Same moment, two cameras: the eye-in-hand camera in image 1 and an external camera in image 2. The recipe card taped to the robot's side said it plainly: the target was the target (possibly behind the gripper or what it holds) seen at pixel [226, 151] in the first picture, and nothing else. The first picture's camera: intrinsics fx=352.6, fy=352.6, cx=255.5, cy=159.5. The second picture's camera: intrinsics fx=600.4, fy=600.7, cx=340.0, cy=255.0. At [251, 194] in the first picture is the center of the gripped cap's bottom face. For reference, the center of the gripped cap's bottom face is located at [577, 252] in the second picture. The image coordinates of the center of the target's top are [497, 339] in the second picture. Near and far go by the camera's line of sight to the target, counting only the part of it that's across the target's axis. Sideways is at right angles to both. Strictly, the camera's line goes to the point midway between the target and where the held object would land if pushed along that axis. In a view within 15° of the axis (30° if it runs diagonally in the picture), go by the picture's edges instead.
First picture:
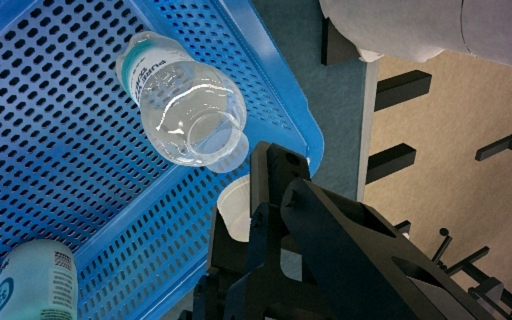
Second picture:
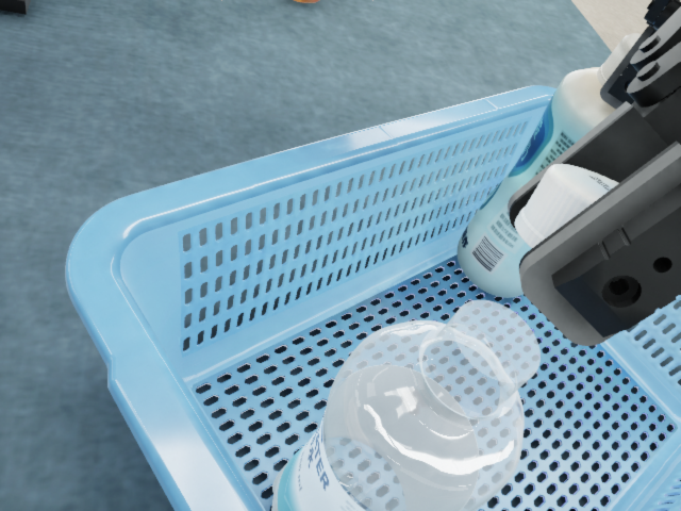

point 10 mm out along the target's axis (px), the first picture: [234, 160]
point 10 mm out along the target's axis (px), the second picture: [516, 318]
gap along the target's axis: 33.1 mm
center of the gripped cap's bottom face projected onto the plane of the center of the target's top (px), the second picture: [503, 330]
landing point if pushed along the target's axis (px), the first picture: [221, 158]
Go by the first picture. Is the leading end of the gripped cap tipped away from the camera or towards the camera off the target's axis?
towards
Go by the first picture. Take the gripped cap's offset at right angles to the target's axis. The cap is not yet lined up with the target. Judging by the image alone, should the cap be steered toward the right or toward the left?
Toward the right
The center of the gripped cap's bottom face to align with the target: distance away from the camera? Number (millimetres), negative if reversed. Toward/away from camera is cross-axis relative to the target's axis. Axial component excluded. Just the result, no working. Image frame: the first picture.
-1.2
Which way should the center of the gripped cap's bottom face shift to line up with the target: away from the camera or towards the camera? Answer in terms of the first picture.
towards
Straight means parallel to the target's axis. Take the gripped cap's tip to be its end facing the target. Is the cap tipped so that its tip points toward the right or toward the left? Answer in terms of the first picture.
Its tip points toward the right.
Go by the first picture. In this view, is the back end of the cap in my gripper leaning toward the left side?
Yes
